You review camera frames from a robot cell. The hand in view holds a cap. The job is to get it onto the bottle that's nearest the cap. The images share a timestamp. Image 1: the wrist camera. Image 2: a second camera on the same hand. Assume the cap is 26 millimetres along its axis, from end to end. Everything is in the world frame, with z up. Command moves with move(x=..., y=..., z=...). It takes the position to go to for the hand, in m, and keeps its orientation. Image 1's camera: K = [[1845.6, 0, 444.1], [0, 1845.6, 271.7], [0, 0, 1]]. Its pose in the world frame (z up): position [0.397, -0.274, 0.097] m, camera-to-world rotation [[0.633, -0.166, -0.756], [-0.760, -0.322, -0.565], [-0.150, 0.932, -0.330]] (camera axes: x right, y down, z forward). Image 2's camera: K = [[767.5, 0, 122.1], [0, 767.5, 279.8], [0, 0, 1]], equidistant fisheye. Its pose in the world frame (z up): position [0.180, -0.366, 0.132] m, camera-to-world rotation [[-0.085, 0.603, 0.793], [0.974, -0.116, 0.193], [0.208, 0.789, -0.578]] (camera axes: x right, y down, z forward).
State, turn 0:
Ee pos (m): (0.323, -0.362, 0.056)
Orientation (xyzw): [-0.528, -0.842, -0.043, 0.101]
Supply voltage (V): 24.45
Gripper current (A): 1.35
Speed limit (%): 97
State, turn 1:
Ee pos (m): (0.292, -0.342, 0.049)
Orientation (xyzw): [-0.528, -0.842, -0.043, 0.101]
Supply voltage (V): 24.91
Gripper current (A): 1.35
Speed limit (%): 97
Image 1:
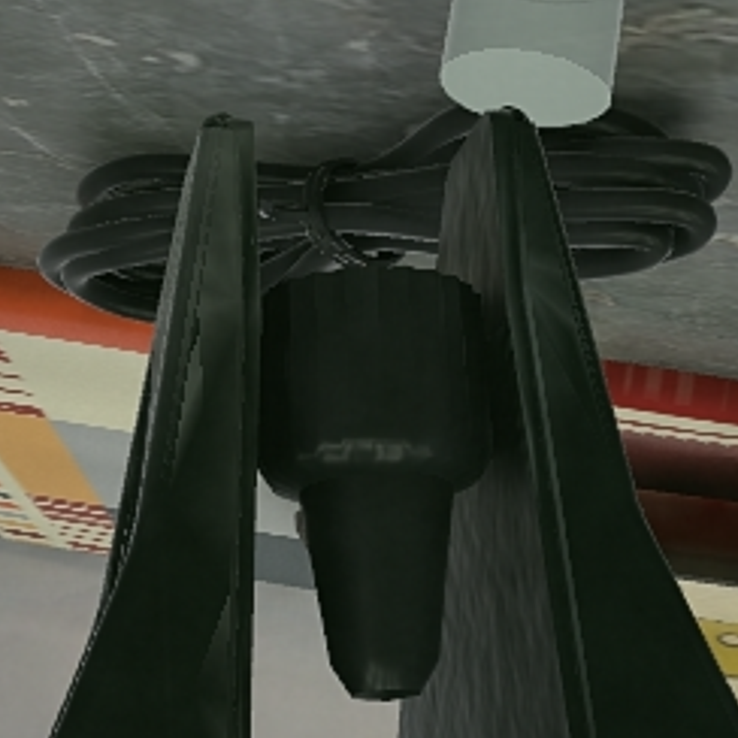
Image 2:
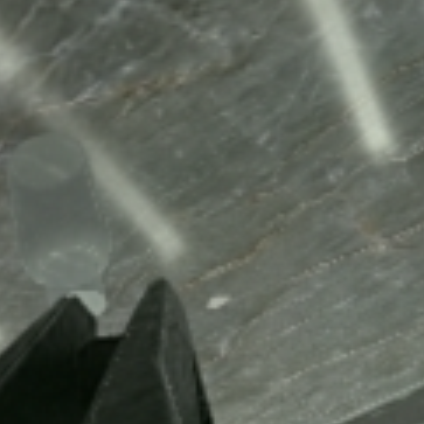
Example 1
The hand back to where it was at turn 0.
move(x=0.323, y=-0.362, z=0.056)
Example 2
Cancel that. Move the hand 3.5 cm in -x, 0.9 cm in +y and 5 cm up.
move(x=0.257, y=-0.333, z=0.099)
